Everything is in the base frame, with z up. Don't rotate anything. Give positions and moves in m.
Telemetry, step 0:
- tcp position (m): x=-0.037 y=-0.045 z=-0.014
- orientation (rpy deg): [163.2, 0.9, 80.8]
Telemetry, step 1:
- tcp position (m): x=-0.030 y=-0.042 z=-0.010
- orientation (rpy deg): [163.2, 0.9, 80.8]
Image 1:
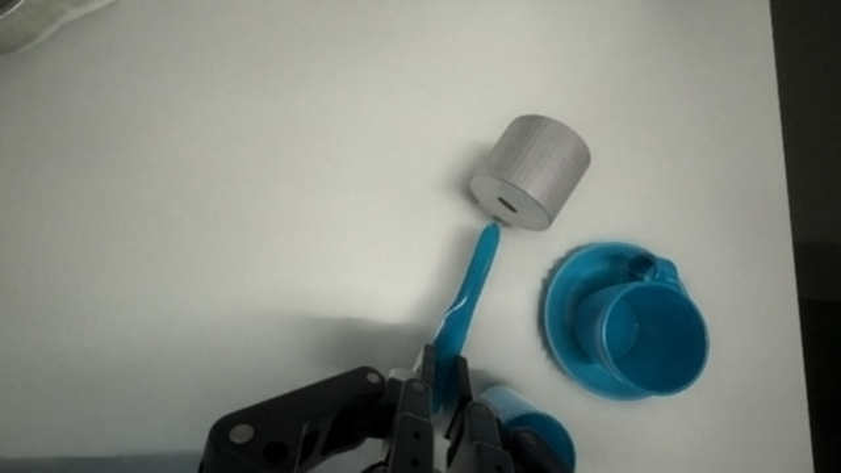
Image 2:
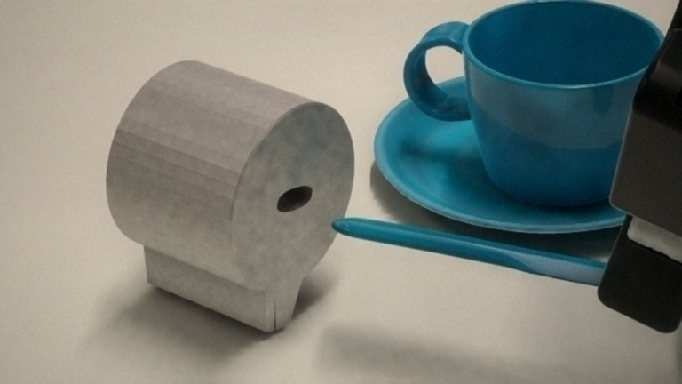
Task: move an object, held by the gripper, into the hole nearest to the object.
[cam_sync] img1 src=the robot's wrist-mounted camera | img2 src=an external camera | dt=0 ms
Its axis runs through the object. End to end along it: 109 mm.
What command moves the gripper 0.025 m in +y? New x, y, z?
x=-0.030 y=-0.017 z=-0.010
